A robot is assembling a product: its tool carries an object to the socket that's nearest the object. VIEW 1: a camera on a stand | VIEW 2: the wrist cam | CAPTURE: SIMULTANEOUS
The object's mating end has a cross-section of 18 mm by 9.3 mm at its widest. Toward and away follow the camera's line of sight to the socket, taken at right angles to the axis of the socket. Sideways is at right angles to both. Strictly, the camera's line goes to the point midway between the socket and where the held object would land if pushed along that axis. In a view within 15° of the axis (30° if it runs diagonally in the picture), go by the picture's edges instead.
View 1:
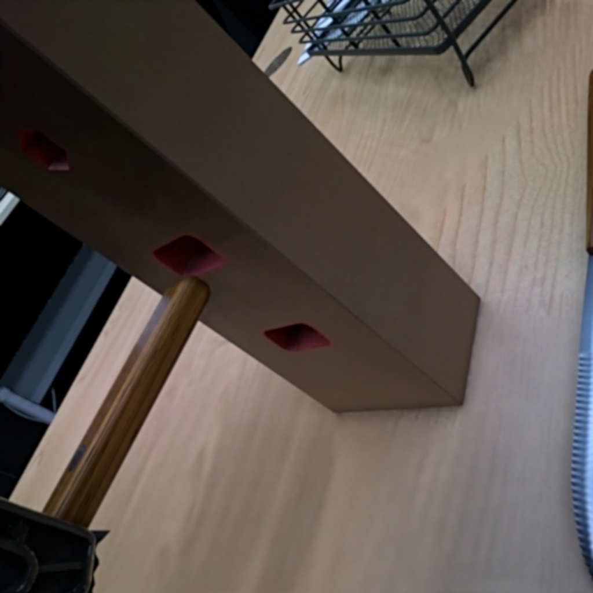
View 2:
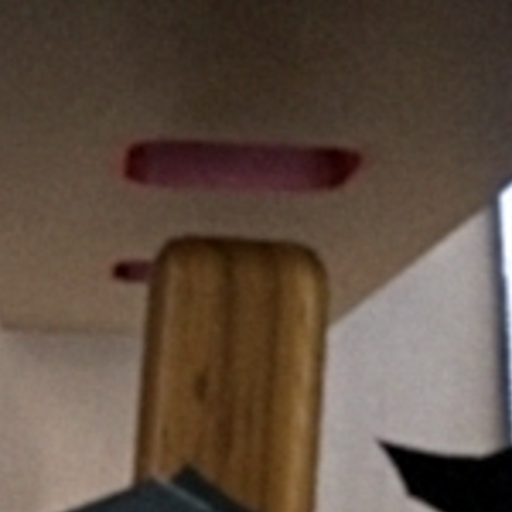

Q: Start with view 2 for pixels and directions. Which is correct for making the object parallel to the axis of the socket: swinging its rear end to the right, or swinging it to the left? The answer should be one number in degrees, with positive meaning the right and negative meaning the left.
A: +4
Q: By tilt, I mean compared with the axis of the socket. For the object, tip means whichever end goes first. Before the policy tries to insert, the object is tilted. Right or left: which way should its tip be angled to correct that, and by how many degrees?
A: Left, 4 degrees
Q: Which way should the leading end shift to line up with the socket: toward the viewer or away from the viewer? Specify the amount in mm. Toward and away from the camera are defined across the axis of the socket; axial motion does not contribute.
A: 5 mm toward
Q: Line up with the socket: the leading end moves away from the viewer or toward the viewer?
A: toward
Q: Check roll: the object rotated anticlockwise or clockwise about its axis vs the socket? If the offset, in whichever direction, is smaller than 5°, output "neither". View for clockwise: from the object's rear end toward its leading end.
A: anticlockwise
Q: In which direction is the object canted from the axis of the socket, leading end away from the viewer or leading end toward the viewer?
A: away
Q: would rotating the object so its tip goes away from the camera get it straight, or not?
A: no
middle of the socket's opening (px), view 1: (187, 257)
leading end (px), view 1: (193, 283)
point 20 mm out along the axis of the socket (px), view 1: (159, 314)
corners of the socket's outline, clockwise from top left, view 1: (148, 253), (189, 232), (228, 262), (186, 279)
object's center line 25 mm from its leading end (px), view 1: (152, 357)
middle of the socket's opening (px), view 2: (241, 168)
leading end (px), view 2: (241, 240)
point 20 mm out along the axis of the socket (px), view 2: (242, 370)
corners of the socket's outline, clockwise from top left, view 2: (127, 137), (373, 149), (338, 194), (121, 185)
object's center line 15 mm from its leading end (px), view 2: (231, 387)
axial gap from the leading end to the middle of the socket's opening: 6 mm
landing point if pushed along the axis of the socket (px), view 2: (241, 183)
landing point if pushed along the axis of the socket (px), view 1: (201, 266)
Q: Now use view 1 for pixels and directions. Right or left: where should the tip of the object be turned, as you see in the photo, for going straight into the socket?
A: left
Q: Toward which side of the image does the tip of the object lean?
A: Right
